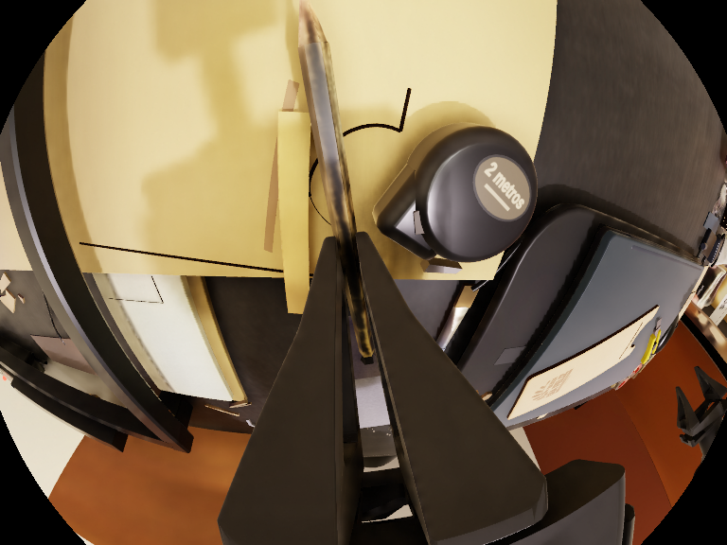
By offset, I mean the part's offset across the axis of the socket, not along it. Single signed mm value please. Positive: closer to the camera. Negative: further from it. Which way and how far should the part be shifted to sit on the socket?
2
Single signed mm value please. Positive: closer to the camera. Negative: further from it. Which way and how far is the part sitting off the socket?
-2
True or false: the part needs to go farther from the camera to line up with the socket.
False
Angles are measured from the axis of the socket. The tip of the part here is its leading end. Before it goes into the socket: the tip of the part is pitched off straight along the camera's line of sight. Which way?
Away from the lens
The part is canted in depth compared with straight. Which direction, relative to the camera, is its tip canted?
Away from the camera
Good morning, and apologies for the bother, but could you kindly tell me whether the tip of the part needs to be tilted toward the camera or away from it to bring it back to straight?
Toward
